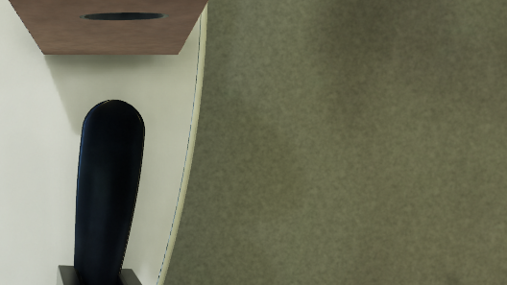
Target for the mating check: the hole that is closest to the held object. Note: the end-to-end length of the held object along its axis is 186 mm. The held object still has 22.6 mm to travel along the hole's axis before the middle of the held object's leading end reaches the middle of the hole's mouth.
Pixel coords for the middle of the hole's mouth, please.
[123, 16]

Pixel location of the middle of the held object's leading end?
[115, 99]

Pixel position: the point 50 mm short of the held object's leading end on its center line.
[100, 248]

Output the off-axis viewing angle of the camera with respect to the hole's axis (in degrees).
73°

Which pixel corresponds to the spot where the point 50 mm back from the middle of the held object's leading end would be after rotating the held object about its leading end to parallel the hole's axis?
[106, 256]

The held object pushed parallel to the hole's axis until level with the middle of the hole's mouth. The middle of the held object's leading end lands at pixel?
[120, 27]

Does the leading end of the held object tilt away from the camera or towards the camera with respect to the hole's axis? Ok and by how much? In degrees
towards, 9°

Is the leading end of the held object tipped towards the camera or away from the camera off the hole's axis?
towards

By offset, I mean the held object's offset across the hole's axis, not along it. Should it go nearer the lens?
Yes

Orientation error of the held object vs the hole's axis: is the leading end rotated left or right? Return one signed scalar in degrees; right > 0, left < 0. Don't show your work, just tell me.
3

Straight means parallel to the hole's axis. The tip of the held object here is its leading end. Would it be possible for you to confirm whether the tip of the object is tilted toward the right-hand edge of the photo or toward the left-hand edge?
It is tilted toward the right-hand edge.

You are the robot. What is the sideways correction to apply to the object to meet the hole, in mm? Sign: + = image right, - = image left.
+0.8 mm

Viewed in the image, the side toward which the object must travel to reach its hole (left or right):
Right
